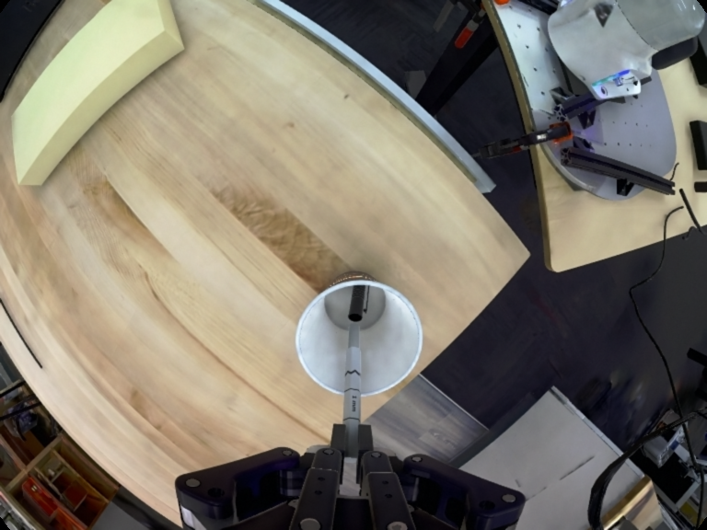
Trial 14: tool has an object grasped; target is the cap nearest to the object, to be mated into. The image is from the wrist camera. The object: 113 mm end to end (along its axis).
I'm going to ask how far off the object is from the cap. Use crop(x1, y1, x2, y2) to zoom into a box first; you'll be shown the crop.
crop(290, 300, 390, 400)
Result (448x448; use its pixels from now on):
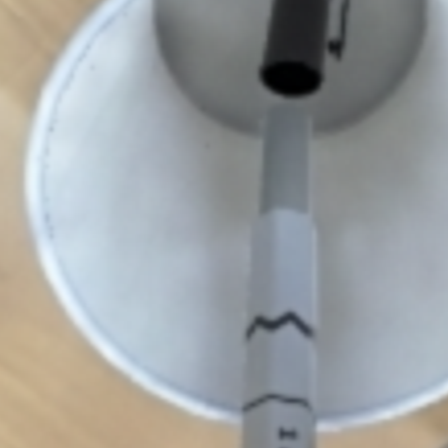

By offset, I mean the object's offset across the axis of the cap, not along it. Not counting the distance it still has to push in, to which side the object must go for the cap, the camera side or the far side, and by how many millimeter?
To the far side, 2 mm.

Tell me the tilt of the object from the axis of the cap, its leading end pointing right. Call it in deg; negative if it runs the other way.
-4

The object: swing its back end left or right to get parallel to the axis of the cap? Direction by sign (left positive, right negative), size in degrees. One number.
4

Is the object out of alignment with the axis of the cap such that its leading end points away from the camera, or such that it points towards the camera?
away

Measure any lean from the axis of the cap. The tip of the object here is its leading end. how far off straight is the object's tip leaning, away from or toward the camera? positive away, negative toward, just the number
+9°

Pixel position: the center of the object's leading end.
(286, 120)

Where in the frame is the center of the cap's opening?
(291, 78)

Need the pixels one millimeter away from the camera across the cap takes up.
3.3

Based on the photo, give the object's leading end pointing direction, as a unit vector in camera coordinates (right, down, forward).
[0.02, -0.53, 0.85]

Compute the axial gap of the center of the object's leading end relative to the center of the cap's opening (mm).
12 mm

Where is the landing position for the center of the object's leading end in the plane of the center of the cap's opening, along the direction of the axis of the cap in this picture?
(293, 71)
